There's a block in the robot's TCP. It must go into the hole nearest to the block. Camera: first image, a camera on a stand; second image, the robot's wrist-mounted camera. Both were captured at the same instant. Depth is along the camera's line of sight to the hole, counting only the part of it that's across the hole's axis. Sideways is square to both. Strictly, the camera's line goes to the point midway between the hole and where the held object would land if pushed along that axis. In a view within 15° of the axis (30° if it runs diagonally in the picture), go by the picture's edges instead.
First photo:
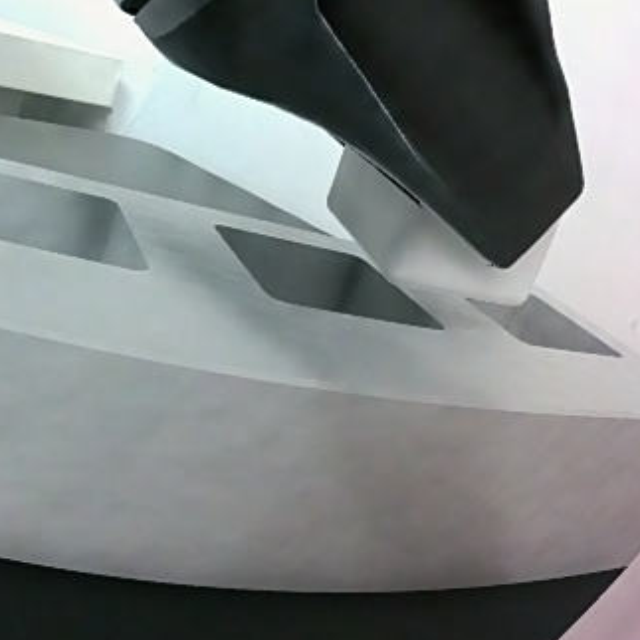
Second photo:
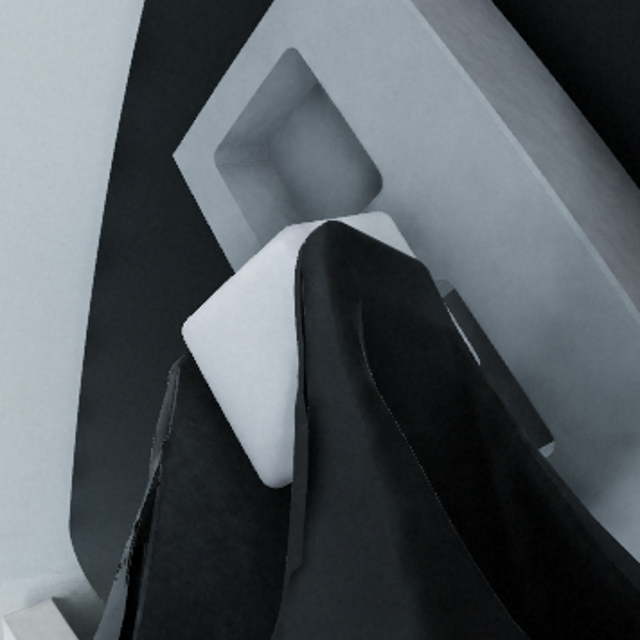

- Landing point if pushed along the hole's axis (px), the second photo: [401, 321]
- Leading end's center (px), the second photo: [375, 331]
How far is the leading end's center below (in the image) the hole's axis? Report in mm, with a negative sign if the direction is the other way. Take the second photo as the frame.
-17.2
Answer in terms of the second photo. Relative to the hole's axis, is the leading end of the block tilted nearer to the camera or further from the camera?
Further
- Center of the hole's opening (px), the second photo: [435, 406]
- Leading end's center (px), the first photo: [419, 258]
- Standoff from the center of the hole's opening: 7.5 mm
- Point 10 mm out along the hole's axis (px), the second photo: [402, 424]
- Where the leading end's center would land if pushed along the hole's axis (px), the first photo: [404, 297]
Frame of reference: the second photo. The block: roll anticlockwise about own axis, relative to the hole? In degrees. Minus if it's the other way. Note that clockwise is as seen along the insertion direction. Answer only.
-2
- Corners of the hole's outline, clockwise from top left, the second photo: [331, 367], [445, 271], [561, 448], [424, 519]
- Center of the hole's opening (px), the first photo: [323, 274]
